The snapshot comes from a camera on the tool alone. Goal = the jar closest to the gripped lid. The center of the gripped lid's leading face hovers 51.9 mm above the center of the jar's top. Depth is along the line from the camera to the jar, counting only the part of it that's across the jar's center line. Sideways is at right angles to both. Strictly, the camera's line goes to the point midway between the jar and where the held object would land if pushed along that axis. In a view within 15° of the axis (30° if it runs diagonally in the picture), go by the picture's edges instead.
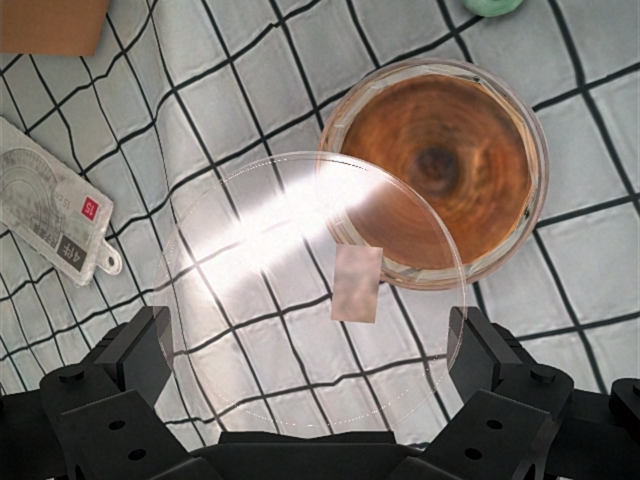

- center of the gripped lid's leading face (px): (311, 298)
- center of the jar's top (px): (417, 180)
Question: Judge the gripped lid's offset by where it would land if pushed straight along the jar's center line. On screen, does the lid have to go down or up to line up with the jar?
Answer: Up
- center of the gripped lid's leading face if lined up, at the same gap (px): (364, 200)
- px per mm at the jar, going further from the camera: 2.8
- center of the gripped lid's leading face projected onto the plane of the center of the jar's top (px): (372, 256)
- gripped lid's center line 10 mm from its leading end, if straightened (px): (294, 309)
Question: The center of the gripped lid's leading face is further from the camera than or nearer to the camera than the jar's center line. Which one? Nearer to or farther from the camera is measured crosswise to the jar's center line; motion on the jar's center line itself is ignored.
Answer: further
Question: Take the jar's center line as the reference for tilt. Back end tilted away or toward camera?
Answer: toward
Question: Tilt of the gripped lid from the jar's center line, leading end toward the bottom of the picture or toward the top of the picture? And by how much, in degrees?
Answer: up, 14 degrees
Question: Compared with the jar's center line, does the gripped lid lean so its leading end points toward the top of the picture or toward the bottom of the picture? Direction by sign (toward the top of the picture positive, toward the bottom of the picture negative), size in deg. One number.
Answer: 14
